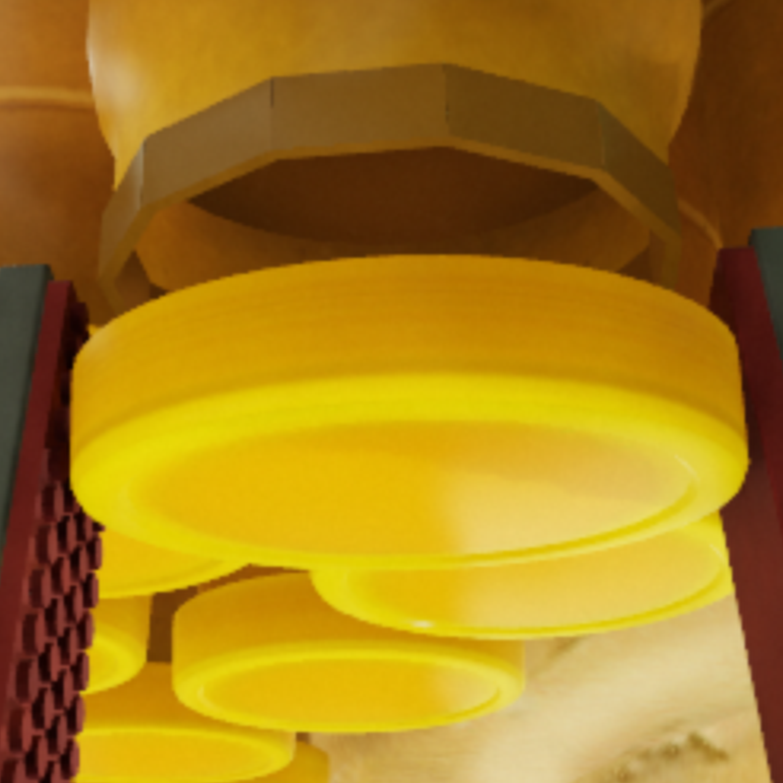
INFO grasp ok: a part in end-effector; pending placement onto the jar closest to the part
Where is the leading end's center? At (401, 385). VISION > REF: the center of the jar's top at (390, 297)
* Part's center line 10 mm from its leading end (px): (406, 494)
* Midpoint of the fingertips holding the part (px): (398, 309)
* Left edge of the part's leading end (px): (79, 395)
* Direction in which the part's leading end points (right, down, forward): [-0.01, -0.91, 0.42]
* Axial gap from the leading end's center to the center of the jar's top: 6.9 mm
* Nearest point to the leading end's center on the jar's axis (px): (393, 366)

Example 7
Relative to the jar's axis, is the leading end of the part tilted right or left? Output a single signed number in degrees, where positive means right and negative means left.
0

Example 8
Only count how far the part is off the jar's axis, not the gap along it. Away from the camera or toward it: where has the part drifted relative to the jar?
Away from it

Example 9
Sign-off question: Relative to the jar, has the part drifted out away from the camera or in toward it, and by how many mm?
Out away from the camera, 4.1 mm

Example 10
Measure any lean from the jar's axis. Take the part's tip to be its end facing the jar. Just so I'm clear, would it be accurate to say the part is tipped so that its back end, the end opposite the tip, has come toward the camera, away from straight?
No
